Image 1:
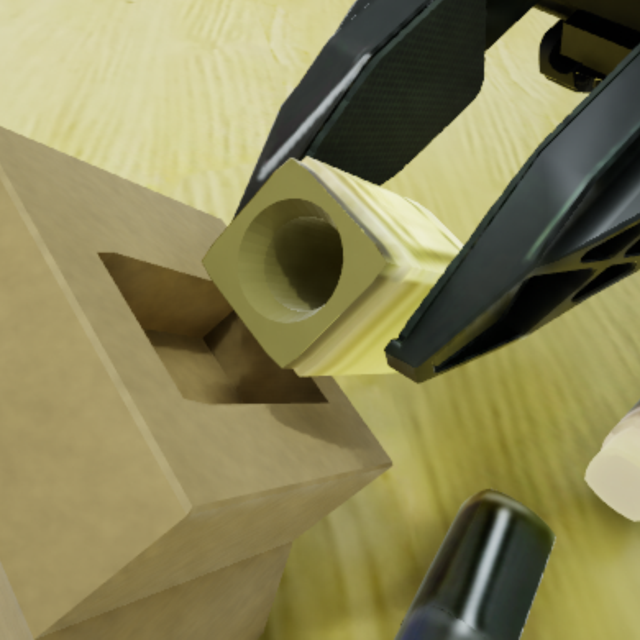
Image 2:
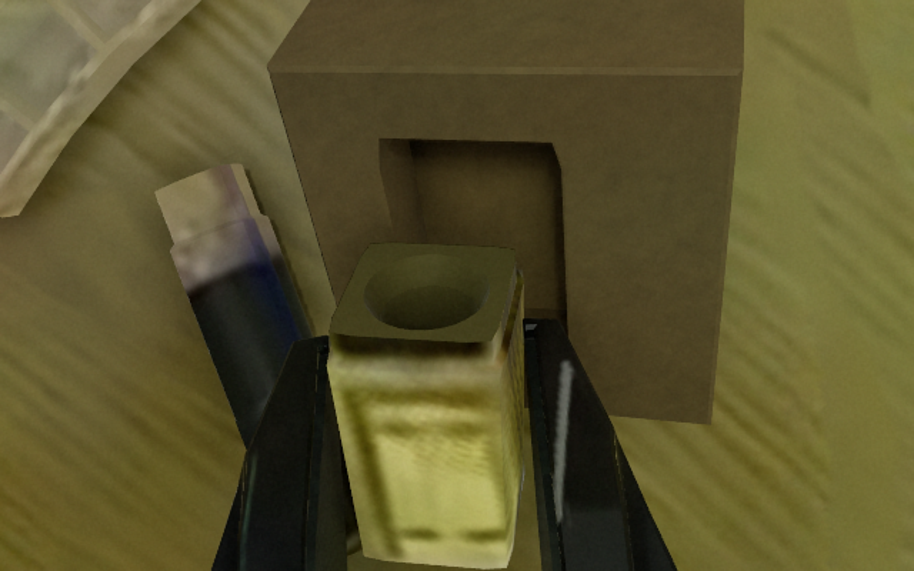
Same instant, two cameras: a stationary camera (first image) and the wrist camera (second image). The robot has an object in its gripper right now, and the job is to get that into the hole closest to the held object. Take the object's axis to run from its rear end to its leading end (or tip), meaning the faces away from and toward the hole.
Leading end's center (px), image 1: [313, 323]
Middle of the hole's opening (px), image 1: [226, 335]
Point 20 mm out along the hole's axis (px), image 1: [328, 244]
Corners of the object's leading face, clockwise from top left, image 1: [194, 260], [335, 285], [411, 374], [282, 379]
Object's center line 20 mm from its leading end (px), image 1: [404, 226]
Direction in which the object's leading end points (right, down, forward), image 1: [-0.61, 0.70, 0.36]
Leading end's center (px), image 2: [452, 357]
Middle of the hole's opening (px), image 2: [481, 264]
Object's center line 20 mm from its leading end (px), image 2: [426, 460]
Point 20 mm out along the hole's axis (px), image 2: [450, 369]
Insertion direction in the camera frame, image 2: [0.22, -0.68, 0.70]
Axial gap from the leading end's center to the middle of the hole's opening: 9 mm
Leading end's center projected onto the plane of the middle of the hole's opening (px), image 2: [465, 314]
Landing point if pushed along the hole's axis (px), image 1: [272, 358]

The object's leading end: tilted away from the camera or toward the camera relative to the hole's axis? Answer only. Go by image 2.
Away

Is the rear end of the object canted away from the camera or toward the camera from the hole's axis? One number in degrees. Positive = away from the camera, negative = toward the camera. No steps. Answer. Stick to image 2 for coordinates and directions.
-8

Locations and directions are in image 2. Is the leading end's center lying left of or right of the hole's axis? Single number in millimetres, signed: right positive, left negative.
0

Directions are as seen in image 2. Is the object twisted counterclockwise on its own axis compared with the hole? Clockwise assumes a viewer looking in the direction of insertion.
No

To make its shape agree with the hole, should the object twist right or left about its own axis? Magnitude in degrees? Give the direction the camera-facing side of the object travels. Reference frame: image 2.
Left, 2°

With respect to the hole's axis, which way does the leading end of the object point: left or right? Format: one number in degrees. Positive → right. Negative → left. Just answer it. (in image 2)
-2

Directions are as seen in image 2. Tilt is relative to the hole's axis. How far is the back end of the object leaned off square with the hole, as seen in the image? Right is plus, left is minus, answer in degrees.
2°

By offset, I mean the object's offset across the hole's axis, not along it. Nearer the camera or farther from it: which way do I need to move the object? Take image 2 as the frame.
Nearer the camera.

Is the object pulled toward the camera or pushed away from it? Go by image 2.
pushed

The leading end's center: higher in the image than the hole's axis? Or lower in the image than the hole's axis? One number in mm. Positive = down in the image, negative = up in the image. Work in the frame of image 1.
7

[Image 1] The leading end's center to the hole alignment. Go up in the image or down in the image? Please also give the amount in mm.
Up, 7 mm

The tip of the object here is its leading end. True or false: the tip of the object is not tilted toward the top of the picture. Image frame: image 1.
True

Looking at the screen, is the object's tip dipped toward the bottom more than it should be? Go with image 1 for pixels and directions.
Yes
